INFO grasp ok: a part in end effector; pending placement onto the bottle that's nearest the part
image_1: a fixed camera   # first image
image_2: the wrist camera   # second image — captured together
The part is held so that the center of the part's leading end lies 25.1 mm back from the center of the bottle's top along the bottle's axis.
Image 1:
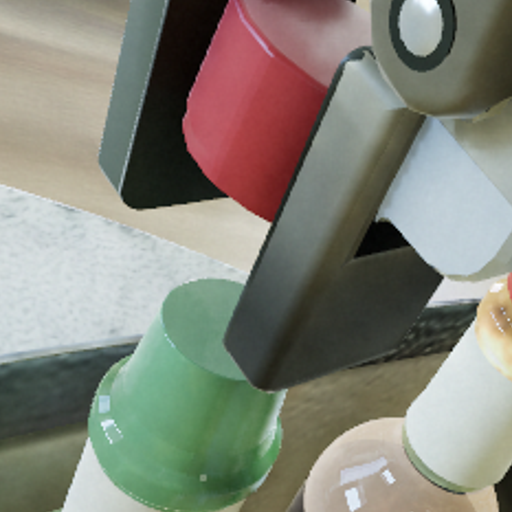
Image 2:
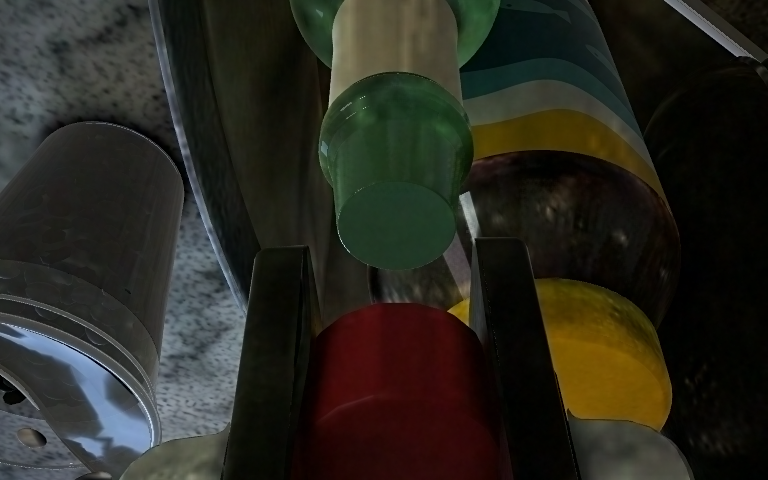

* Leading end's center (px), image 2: (396, 370)
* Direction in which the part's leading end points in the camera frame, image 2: [-0.01, -0.61, 0.80]
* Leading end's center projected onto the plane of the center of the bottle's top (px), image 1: (220, 330)
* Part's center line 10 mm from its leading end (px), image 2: (398, 433)
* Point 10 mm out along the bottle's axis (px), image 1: (259, 269)
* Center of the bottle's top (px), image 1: (233, 327)
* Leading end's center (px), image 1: (291, 168)

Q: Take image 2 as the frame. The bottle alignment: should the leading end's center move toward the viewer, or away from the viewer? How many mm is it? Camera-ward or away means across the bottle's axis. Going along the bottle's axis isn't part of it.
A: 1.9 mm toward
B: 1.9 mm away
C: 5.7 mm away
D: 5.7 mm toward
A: A

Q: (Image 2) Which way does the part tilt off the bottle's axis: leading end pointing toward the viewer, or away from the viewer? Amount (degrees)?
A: Away, 4.4 degrees
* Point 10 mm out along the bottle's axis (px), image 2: (396, 275)
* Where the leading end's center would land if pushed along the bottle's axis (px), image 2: (396, 237)
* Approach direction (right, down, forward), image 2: [0.01, -0.67, 0.75]
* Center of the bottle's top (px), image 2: (396, 228)
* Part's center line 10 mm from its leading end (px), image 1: (333, 89)
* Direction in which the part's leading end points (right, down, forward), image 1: [-0.52, 0.63, 0.57]

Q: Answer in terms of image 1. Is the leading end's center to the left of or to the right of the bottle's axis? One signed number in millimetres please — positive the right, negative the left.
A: -1.3
